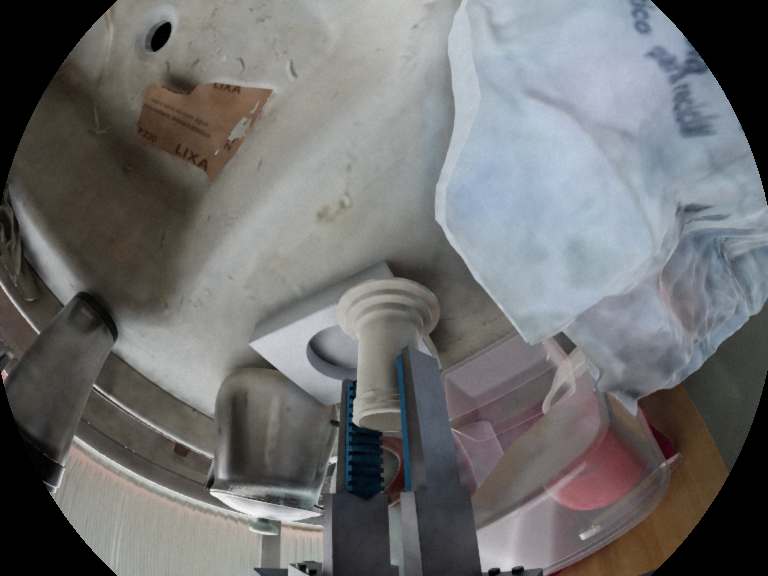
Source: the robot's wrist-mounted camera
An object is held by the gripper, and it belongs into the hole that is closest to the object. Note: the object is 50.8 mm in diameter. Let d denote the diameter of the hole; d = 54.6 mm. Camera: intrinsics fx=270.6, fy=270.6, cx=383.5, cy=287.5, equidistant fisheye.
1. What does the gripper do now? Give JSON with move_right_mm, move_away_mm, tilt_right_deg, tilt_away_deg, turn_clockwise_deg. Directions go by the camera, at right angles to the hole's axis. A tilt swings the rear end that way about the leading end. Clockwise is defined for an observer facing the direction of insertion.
{"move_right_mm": -21.2, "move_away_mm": 39.1, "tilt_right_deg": 4, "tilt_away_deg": -7, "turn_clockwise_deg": 0}

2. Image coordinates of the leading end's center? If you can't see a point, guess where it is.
(388, 315)

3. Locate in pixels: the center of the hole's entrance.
(350, 356)

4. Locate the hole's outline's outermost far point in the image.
(353, 381)

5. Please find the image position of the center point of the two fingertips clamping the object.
(386, 373)

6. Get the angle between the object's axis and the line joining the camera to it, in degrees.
49.3°

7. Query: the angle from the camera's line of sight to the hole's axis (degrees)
50.5°

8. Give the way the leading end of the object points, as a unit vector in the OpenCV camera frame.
[-0.01, -0.69, 0.73]

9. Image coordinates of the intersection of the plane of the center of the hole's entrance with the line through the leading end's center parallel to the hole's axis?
(387, 305)

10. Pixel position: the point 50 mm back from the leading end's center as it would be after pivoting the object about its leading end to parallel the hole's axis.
(399, 406)

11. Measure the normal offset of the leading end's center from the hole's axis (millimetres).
44.4 mm
